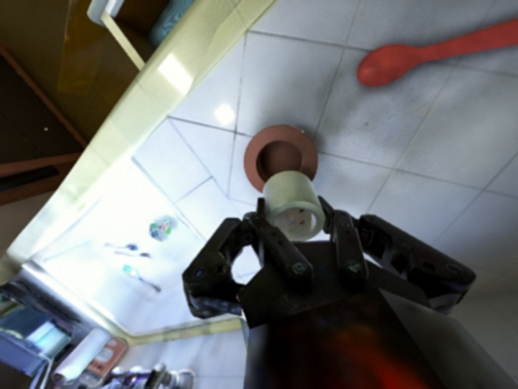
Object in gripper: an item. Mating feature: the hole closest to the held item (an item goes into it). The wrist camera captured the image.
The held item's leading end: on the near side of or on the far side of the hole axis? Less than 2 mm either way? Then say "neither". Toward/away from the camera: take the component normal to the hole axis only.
far side
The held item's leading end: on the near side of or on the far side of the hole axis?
far side
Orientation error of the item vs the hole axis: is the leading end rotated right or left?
left
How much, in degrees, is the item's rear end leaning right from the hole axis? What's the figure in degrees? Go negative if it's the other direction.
12
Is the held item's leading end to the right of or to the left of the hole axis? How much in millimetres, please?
15 mm right
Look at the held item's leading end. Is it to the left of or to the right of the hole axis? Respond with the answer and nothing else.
right
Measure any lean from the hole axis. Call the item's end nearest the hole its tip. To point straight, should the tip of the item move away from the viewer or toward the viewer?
away
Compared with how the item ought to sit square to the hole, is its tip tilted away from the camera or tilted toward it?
Toward it
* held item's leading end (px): (287, 192)
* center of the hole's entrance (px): (279, 165)
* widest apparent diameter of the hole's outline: 48 px
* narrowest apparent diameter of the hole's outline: 47 px
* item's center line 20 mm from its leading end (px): (290, 204)
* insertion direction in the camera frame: [0.19, -0.41, 0.89]
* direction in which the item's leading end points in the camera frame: [0.01, -0.62, 0.79]
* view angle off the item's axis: 38°
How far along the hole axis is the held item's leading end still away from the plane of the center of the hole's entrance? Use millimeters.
Can't tell exactly from nearly end-on: roughly 4 to 25 mm. A side view would help.
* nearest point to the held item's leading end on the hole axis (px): (277, 170)
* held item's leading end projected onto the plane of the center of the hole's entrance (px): (287, 185)
